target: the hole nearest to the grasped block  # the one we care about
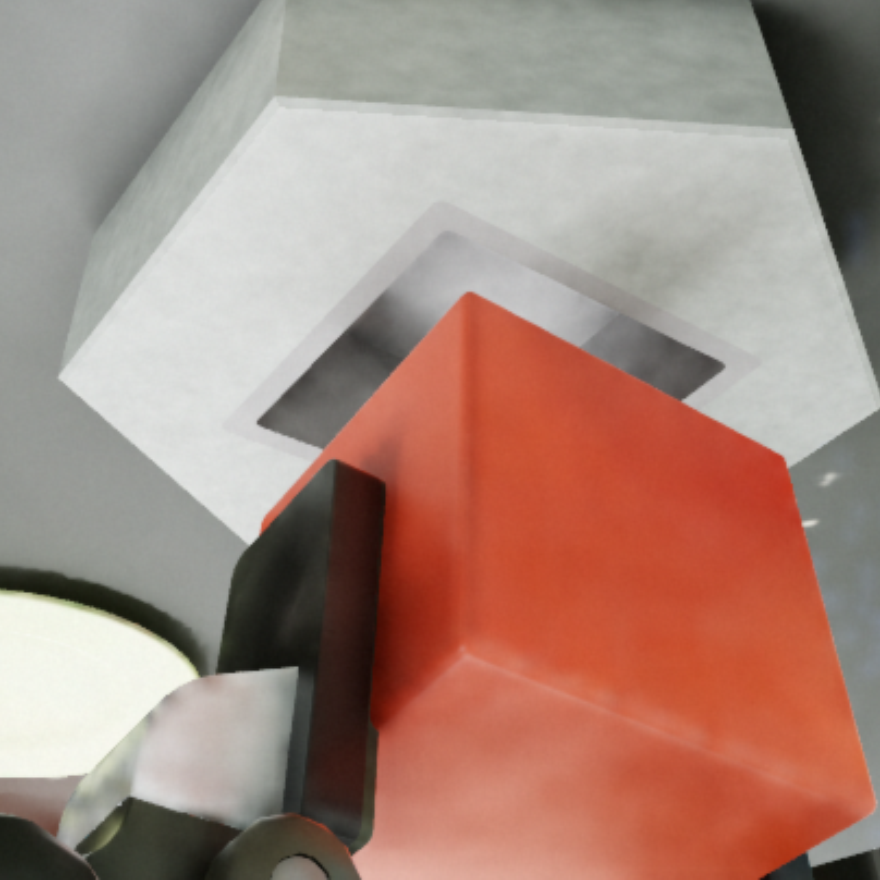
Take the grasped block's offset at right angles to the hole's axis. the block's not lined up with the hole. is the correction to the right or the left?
to the left
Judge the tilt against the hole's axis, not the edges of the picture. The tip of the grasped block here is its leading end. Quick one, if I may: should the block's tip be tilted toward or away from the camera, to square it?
Toward
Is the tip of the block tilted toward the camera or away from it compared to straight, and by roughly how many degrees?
Away from the camera, 8.0°
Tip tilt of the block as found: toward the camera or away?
As found, the tip is tilted 8.0° away from the camera.
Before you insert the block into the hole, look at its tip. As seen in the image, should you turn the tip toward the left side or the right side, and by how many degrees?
The left side, 1.8 degrees
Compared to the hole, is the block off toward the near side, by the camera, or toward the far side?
Toward the near side, 11.5 mm.
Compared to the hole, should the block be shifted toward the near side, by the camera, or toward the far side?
Toward the far side, 11.5 mm.
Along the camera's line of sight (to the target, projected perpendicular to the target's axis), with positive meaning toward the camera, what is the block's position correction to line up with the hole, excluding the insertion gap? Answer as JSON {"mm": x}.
{"mm": -11.5}
